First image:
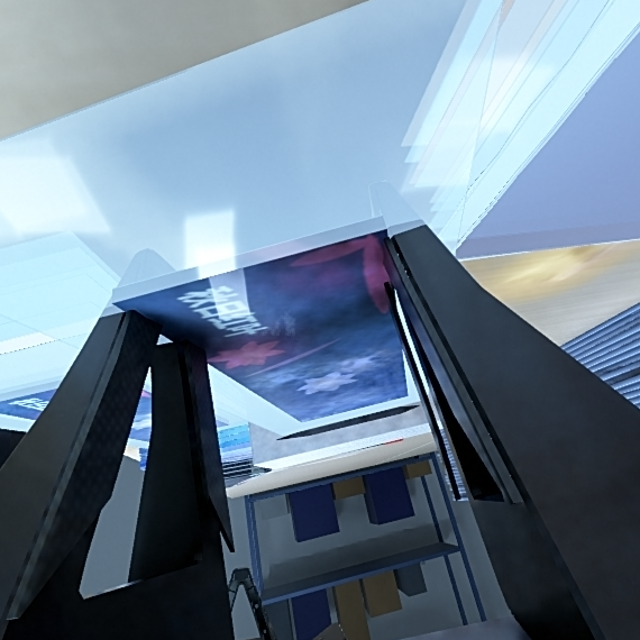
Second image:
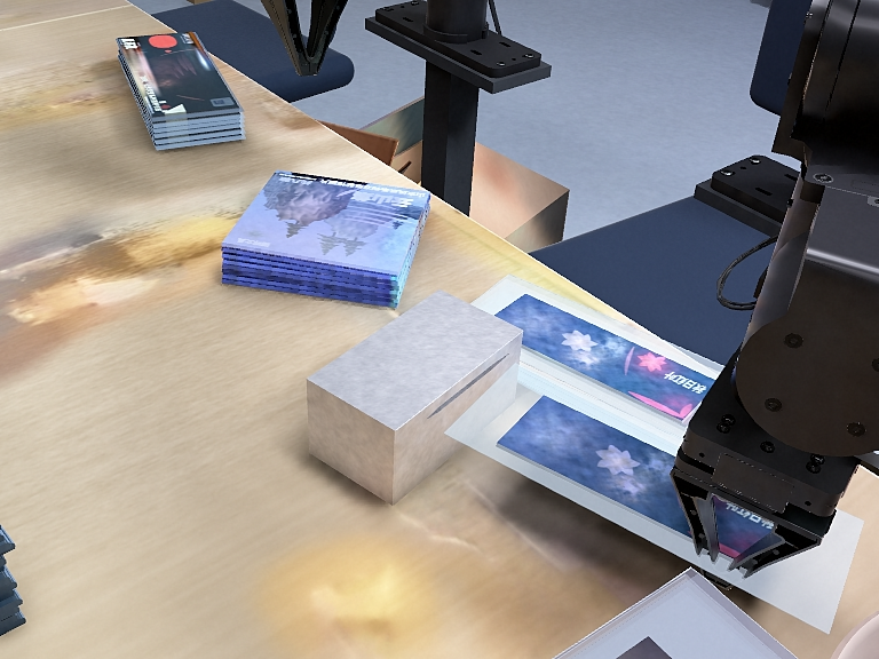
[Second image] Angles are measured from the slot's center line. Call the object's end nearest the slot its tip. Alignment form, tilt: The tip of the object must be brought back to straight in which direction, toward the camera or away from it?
The tip must be brought back 5.3° away from the camera.
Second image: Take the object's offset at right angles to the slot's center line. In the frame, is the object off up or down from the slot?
down
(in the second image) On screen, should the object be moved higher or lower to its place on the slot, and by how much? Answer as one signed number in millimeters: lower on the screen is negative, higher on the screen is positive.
+2.8 mm
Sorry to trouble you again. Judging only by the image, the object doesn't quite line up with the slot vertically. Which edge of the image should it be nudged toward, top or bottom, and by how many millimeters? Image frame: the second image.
Top, 2.8 mm
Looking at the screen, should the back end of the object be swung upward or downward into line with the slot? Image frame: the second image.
downward
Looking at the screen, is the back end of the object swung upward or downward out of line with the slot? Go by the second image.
upward
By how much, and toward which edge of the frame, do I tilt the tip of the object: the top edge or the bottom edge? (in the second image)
2.1° toward the top edge
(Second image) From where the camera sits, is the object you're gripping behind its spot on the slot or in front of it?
In front
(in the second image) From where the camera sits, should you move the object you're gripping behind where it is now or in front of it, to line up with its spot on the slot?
Behind
